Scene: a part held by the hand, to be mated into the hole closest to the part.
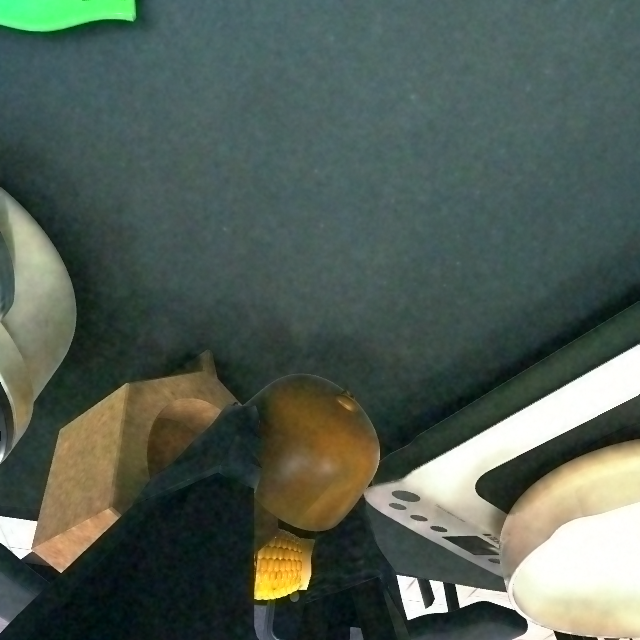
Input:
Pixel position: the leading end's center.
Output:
(286, 466)
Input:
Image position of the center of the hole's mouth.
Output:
(209, 463)
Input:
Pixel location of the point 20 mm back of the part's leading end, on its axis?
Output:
(327, 423)
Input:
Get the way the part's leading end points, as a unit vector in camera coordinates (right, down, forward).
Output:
[-0.64, 0.72, 0.27]
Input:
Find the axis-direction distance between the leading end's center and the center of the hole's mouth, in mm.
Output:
34 mm
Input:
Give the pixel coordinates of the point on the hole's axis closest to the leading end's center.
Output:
(279, 426)
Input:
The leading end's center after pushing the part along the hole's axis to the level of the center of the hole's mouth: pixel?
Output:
(211, 500)
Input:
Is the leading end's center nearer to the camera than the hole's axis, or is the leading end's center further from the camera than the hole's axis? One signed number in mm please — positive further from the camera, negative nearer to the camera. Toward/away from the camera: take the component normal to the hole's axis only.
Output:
-5
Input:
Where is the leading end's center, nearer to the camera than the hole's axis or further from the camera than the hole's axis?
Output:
Nearer
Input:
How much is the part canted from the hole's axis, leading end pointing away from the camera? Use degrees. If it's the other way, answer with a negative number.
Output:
-3
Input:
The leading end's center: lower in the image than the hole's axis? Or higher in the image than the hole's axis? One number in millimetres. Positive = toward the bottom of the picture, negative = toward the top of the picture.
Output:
+12
